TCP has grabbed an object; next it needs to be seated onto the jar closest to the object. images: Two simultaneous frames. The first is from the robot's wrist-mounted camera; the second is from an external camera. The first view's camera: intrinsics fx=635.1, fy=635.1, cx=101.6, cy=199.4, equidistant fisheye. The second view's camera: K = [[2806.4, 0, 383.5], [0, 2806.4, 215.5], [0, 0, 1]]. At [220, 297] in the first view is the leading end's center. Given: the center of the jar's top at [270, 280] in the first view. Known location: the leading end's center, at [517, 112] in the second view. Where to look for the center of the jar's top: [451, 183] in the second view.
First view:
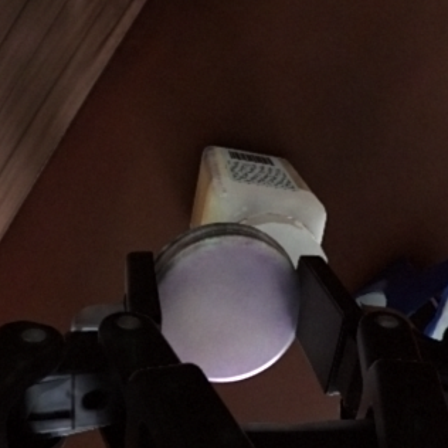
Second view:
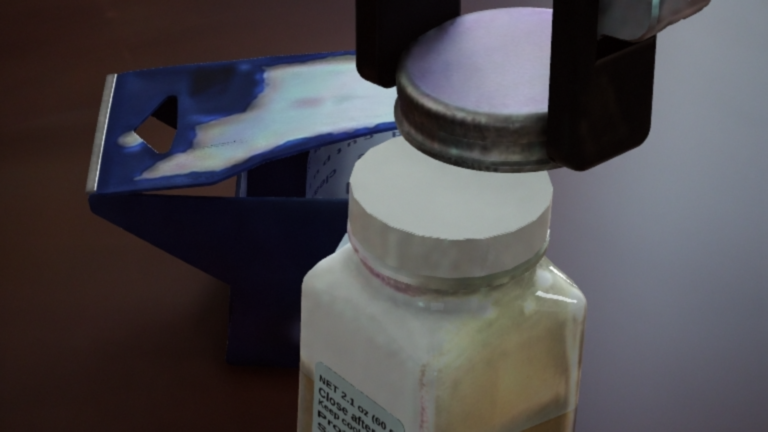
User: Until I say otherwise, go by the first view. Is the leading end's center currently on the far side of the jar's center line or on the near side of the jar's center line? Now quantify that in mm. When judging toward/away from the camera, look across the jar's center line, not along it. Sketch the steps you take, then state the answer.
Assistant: The first view: leading end at [220, 297], jar at [270, 280]
The second view: leading end at [517, 112], jar at [451, 183]
Let g be the gap along the axis, d the offset away from the first view's camera, and s the offset to the right in the first view
s ≈ -15.8 mm
In the first view it looks -0.2 mm out along the axis: 0.42 g + 0.9 d + 0.08 s = -0.2
In the second view it looks 13.6 mm out along the axis: 0.85 g + 0.5 d + 0.19 s = 13.6
Solving: g = 26.0 mm, d = -10.9 mm
Answer: 10.9 mm to the near side
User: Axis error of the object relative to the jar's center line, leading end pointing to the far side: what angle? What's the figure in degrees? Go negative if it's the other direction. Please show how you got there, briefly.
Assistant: If it were straight, the object would be seen about 25° from end-on
It's seen about 24° from end-on
Its rear end leans 25 - 24 = 1° to the near side, so its leading end points to the far side
Answer: 1
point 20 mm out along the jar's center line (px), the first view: [280, 306]
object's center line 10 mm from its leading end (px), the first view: [226, 312]
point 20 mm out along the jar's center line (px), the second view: [457, 93]
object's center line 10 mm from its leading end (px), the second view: [515, 63]
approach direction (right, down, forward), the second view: [-0.04, 0.84, 0.55]
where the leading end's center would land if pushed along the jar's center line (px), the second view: [507, 232]
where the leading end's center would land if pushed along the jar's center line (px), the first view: [214, 263]
